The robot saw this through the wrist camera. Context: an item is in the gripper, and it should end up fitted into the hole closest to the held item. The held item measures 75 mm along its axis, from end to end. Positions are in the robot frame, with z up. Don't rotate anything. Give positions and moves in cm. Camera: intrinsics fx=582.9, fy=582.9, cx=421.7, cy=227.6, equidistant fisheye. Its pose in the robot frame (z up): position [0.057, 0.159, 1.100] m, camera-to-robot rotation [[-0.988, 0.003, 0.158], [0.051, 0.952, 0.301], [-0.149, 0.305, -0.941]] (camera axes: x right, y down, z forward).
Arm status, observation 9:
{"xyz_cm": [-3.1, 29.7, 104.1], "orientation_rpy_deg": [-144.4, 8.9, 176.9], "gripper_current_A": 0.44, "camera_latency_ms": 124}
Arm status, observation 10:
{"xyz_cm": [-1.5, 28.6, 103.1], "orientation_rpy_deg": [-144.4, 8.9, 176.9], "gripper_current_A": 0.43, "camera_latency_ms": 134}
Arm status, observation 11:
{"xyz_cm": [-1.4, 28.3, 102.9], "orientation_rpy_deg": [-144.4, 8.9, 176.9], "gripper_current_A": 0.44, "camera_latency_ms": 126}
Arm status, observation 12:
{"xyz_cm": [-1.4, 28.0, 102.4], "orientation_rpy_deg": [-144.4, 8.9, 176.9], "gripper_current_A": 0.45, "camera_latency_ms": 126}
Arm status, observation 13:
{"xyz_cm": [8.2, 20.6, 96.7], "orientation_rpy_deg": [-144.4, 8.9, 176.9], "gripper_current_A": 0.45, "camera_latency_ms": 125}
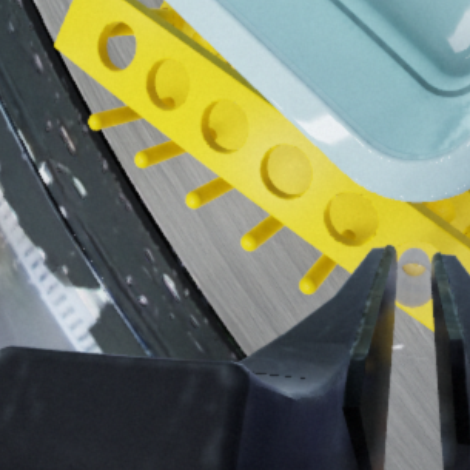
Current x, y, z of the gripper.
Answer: [8.2, 20.6, 96.7]
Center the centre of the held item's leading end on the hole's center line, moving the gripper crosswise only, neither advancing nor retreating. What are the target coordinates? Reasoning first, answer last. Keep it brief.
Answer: Now at [8.2, 20.6, 96.7]
Move by [0.0, 0.4, 0.0]
x: 8.2 + 0.0 = 8.2
y: 20.6 + 0.4 = 21.0
z: 96.7 + 0.0 = 96.7
Answer: [8.2, 21.0, 96.7]
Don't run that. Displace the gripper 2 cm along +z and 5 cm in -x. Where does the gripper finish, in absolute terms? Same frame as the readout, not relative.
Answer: [3.2, 20.6, 98.7]
